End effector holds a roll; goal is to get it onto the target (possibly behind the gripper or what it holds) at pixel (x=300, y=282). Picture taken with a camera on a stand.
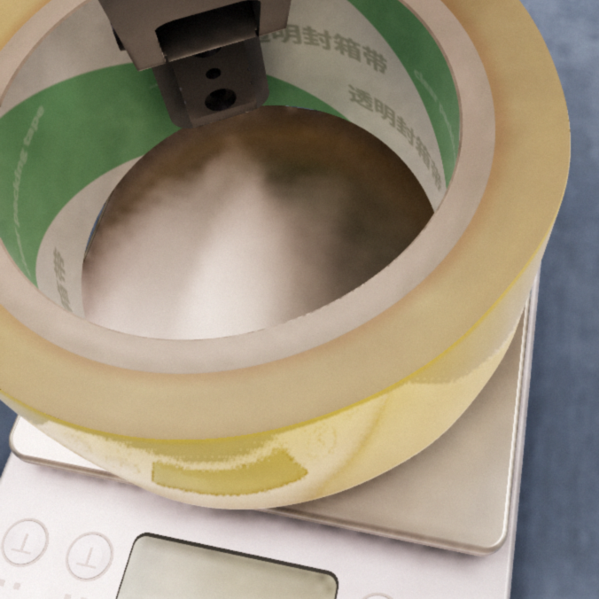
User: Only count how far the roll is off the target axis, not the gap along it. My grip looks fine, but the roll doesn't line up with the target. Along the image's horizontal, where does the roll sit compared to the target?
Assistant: To the left of it.
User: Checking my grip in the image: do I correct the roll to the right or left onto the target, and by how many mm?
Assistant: Right, 6.3 mm
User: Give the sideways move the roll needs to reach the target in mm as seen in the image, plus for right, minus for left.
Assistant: +6.3 mm
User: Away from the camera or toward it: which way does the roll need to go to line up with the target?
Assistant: toward
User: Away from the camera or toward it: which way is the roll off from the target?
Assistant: away
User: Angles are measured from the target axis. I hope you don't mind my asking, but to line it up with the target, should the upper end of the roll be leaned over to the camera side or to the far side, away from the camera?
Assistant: Far side
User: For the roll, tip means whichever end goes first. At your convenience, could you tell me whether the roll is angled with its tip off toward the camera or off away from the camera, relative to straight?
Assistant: Away
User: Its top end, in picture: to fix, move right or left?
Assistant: right
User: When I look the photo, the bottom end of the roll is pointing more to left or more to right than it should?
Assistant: right
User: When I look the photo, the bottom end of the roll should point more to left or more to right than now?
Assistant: left
